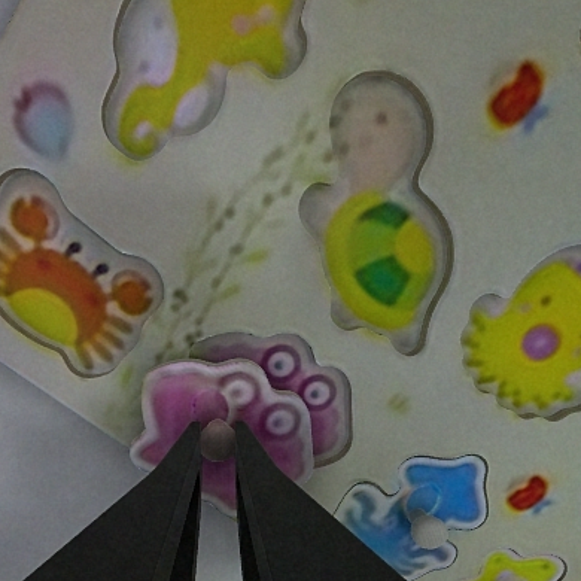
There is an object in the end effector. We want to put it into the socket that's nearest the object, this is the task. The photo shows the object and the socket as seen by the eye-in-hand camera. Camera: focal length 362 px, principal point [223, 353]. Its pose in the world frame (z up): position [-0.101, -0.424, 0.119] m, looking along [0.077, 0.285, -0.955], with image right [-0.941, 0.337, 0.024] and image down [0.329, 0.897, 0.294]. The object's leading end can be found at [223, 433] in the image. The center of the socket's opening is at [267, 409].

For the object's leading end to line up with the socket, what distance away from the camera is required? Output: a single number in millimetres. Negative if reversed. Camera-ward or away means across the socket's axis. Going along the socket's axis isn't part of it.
-4
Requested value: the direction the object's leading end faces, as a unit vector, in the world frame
[0.01, 0.00, -1.00]
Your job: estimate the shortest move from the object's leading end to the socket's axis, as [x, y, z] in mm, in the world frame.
[-16.5, -1.5, 0.0]
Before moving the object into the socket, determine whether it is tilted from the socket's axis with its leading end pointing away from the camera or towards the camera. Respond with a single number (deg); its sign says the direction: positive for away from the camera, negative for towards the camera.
0
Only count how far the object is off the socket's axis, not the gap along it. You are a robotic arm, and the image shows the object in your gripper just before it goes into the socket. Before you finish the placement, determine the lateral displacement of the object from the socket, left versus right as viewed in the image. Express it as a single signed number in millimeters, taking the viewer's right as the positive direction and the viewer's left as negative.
-16 mm
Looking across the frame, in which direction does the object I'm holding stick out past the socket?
To the left.
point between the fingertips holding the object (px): [218, 436]
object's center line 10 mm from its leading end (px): [224, 449]
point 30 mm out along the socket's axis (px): [283, 459]
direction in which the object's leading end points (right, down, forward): [-0.03, -0.29, 0.96]
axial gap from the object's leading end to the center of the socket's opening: 3 mm
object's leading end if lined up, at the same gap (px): [268, 413]
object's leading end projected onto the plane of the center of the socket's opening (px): [223, 428]
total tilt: 0°
